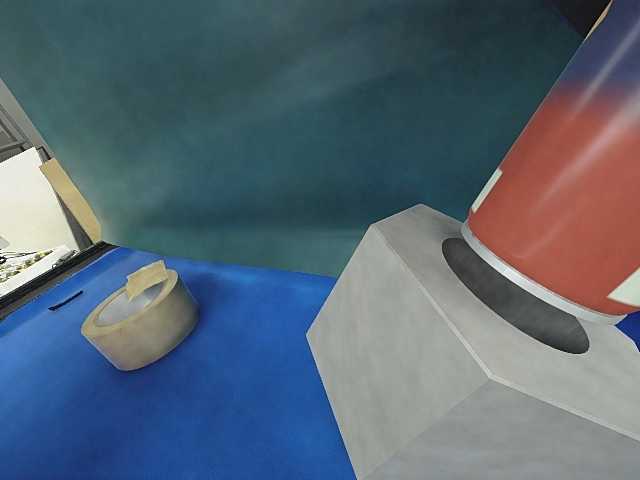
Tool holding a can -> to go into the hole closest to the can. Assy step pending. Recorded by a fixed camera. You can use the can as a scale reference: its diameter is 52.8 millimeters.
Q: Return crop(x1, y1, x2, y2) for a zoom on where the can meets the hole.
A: crop(300, 70, 640, 410)
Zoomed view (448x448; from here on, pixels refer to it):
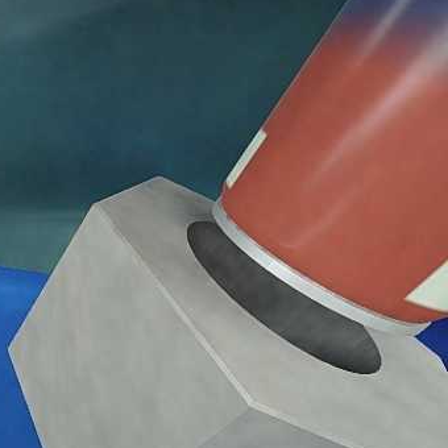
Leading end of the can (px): (306, 256)
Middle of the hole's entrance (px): (276, 284)
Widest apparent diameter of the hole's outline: 238 px
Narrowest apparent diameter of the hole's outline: 68 px
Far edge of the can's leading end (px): (323, 239)
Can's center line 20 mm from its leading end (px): (366, 189)
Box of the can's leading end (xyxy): [212, 201, 421, 335]
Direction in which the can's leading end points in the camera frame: [-0.33, 0.81, 0.49]
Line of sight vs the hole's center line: 72°
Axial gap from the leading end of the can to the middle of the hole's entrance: 10.5 mm
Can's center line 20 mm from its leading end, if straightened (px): (372, 192)
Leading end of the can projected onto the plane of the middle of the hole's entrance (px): (277, 284)

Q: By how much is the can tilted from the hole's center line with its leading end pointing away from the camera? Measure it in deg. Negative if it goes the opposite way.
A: 1

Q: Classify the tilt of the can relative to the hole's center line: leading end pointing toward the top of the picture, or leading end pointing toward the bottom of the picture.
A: Down

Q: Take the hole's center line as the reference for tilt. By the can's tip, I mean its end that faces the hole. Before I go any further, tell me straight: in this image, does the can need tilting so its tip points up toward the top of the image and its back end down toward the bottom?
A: Yes

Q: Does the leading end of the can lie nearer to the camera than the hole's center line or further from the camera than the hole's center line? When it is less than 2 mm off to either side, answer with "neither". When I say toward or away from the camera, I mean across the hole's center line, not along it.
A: neither
